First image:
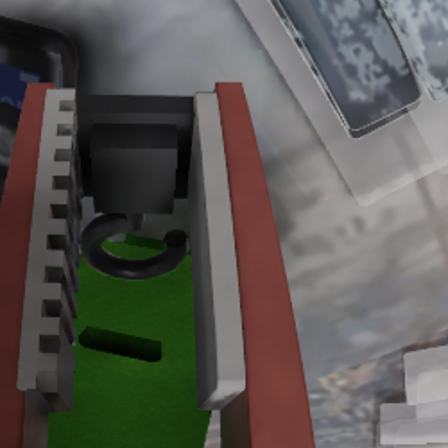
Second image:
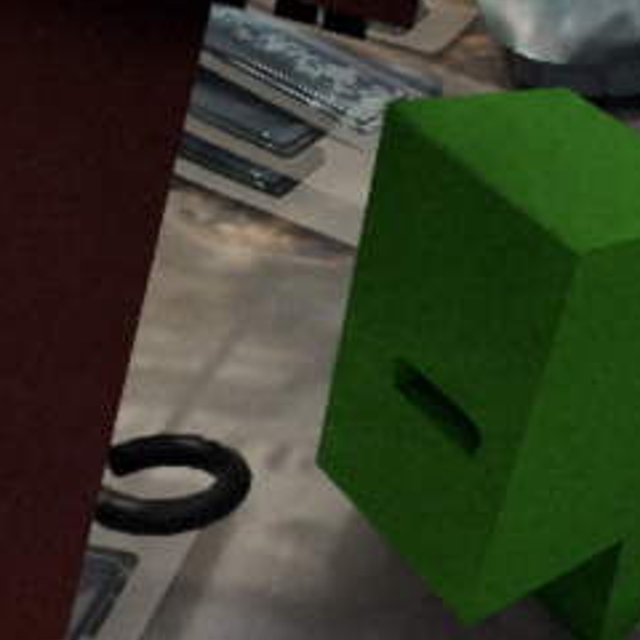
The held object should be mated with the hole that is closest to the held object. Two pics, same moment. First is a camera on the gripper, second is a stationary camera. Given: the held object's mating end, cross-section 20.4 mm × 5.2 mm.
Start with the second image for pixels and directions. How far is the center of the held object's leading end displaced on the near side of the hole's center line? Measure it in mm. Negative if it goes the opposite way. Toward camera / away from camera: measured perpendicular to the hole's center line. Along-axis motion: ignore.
-2.7

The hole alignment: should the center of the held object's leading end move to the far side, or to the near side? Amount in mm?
2.7 mm to the near side

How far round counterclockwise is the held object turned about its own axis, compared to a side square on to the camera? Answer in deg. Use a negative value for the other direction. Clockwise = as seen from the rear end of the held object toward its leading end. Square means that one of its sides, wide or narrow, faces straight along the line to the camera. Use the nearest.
-34

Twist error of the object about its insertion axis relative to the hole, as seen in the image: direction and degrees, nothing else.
counterclockwise 13°

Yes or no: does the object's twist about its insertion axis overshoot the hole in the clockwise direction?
No

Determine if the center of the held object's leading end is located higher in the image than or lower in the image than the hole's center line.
Higher

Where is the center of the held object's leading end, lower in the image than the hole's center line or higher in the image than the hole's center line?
Higher

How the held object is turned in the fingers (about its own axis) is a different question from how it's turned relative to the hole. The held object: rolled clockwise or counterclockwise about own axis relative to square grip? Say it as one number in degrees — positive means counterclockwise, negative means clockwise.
-2

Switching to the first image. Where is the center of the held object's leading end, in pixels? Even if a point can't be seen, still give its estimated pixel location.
[133, 276]

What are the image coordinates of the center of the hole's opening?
[121, 344]

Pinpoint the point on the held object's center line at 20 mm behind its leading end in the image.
[133, 213]

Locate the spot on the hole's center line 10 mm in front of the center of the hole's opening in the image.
[119, 324]

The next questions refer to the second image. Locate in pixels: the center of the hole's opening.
[434, 405]

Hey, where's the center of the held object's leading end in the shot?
[242, 459]

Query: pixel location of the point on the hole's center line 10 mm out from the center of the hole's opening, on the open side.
[379, 425]

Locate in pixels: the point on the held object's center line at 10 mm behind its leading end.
[166, 481]

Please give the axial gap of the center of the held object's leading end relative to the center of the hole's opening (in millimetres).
29.1

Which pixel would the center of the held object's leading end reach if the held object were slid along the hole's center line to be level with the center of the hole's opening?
[421, 398]

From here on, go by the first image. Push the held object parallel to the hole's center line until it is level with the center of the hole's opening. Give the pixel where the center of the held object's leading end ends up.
[134, 344]
